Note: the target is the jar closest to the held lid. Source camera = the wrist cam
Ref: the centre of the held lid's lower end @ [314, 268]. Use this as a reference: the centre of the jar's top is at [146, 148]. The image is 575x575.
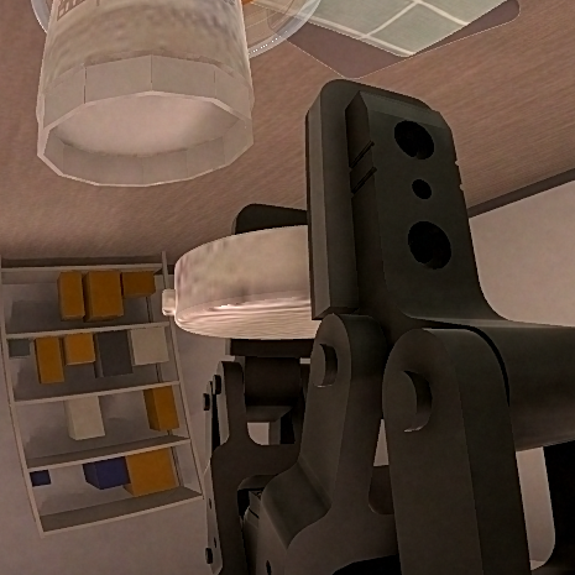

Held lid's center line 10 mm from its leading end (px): [317, 318]
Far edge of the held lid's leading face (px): [300, 295]
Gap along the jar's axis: 31.8 mm
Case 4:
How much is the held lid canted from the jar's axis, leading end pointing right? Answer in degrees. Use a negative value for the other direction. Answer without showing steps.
7
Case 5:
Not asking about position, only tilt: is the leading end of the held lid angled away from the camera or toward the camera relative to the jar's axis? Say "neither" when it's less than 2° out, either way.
Away
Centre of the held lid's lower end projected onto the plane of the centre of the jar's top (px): [291, 122]
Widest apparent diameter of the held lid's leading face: 278 px
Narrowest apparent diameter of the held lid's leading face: 71 px
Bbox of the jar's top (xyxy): [38, 92, 253, 186]
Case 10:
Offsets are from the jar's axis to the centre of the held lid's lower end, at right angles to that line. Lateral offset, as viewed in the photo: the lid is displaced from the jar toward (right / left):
Right
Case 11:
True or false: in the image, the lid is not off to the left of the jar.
True
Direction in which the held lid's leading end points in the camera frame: [-0.09, -0.96, 0.28]
